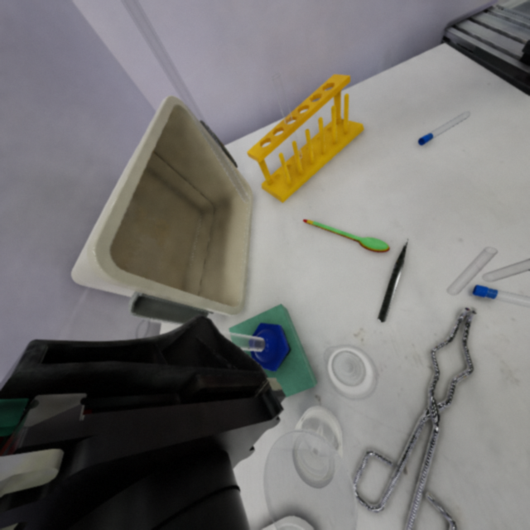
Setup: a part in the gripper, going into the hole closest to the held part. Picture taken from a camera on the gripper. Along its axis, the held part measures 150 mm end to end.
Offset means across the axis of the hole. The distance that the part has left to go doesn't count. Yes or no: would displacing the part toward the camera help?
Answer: No
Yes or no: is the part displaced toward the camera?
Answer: Yes
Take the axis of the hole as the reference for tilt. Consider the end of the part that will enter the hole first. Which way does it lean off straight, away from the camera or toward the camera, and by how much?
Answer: Toward the camera, 15°
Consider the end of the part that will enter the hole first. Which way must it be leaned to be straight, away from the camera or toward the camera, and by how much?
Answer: Away from the camera, 15°
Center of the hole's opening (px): (268, 345)
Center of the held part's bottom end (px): (268, 345)
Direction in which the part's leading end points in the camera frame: [0.58, 0.38, 0.72]
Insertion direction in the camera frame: [0.35, 0.41, 0.84]
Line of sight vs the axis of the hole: 19°
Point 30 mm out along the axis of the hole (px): (260, 344)
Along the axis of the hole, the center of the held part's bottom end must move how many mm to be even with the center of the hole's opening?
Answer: Unclear at this size: probably 0 to 27 mm. A closer look would settle it.
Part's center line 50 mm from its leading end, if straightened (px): (252, 343)
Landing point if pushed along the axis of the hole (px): (273, 346)
